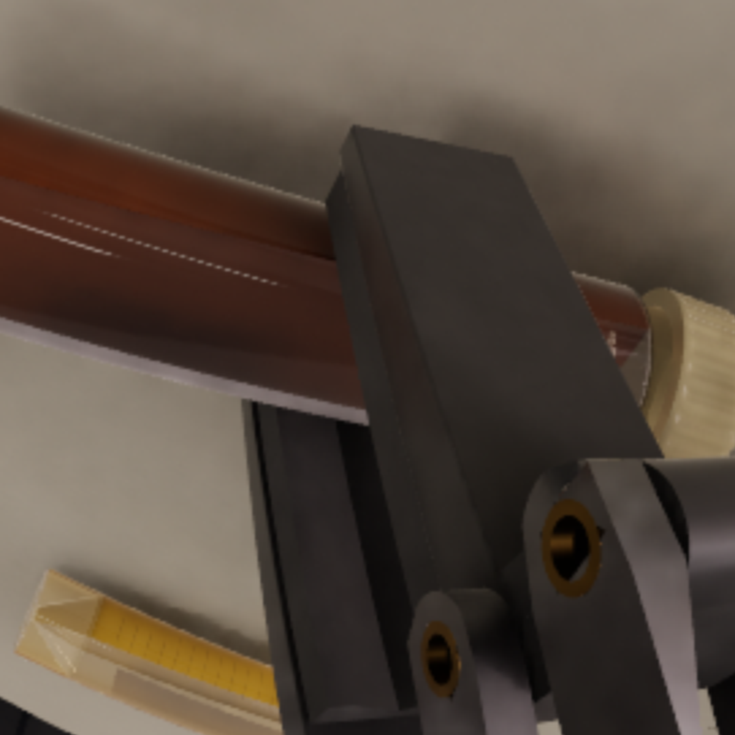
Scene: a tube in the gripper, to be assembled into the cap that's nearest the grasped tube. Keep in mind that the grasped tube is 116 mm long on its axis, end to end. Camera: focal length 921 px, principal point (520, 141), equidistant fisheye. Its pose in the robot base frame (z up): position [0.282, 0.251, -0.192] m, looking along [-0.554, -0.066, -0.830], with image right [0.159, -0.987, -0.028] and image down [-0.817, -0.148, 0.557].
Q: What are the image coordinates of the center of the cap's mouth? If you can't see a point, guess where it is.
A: (627, 394)
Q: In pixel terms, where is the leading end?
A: (601, 373)
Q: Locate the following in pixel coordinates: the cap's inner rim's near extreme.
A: (663, 406)
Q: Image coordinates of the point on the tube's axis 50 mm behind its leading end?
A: (274, 299)
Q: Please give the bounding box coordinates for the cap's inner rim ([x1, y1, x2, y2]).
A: [587, 307, 673, 484]
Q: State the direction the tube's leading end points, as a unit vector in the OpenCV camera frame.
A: [0.88, 0.29, 0.38]
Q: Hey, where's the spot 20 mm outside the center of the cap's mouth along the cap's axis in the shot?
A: (504, 355)
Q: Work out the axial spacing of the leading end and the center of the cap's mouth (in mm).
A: 4.9 mm
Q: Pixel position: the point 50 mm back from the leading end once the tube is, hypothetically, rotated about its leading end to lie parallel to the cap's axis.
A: (279, 263)
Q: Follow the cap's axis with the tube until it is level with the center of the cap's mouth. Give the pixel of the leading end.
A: (630, 382)
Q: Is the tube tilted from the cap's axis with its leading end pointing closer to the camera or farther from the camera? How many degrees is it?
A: Farther, 11°
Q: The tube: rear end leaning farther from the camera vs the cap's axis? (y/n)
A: No
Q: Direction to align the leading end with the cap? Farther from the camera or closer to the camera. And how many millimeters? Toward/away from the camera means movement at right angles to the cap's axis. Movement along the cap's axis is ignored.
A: Closer, 0.4 mm
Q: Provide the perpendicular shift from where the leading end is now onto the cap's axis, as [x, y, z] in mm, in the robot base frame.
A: [-1.0, 0.3, 1.6]
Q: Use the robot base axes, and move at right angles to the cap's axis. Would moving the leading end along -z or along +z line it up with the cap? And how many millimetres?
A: +z, 1.6 mm
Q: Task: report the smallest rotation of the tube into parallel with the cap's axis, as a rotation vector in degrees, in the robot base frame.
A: [-11, 3, 4]
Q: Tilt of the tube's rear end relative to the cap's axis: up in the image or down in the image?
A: Down
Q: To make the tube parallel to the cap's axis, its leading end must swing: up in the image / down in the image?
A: Down
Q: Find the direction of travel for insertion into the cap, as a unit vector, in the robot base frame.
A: [-0.24, -0.97, 0.02]
